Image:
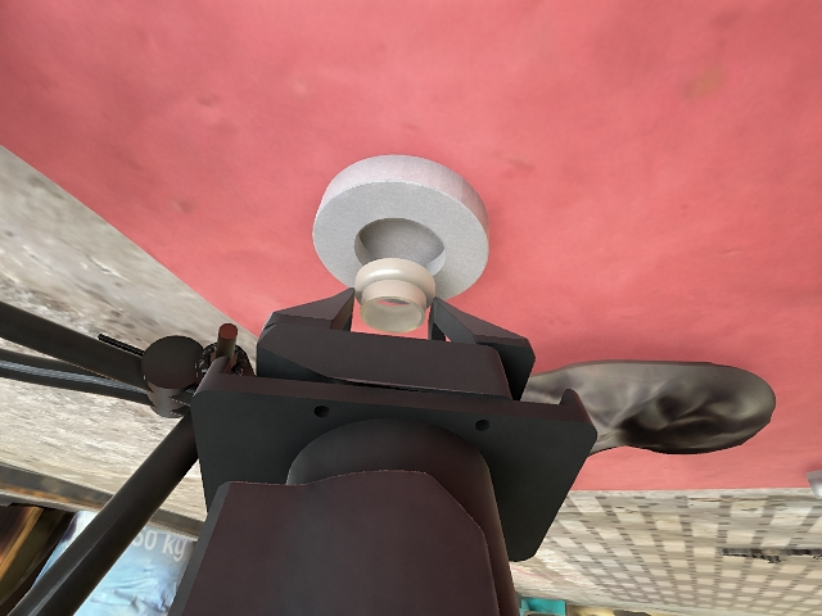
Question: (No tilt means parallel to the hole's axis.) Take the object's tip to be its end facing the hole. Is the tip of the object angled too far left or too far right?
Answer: Too far left
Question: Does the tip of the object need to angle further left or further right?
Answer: Further right
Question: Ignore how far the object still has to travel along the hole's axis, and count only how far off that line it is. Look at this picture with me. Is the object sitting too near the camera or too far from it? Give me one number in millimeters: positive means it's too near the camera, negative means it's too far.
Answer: -13 mm
